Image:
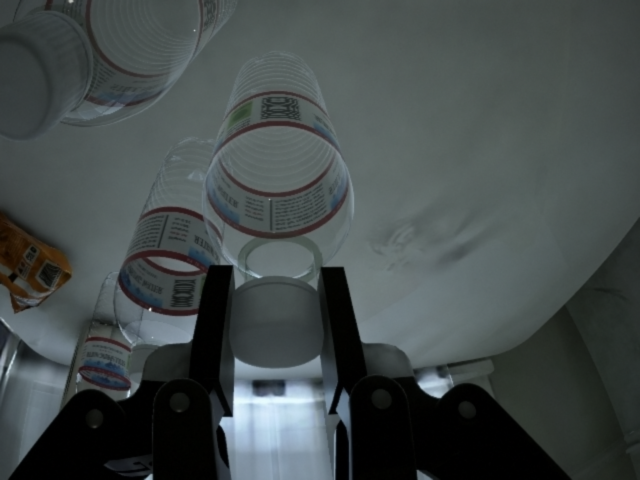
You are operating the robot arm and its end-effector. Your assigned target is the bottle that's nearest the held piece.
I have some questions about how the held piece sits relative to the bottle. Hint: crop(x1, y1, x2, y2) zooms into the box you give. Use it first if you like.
crop(170, 180, 380, 390)
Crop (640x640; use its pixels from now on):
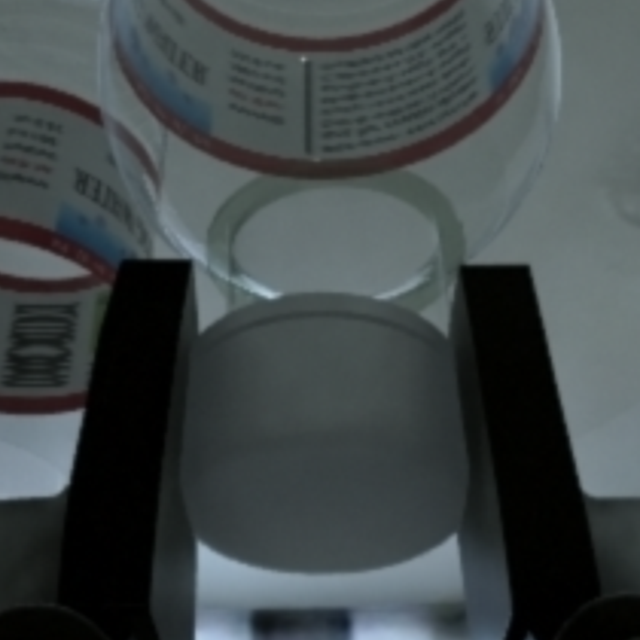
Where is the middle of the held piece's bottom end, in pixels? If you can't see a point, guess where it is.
(321, 388)
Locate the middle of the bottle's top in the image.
(336, 260)
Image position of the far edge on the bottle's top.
(338, 337)
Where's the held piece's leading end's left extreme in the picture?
(181, 391)
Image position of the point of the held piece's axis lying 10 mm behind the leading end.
(324, 471)
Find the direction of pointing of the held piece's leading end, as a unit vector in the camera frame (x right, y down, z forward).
[-0.11, -0.65, 0.75]
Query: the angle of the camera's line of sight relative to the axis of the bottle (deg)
50°
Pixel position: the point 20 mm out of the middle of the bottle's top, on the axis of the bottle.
(344, 410)
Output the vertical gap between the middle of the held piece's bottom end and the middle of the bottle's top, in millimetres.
19.0 mm
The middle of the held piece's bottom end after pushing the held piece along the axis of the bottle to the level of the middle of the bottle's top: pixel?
(315, 244)
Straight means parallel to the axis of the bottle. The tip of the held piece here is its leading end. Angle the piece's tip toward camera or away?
toward
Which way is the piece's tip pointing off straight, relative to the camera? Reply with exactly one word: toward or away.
away
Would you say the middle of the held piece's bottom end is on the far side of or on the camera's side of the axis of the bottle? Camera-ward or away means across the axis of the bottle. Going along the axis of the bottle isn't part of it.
Camera's side
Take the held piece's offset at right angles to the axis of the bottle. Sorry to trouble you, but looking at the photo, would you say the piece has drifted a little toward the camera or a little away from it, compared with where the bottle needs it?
toward
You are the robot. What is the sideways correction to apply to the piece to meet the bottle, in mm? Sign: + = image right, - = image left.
+2.2 mm
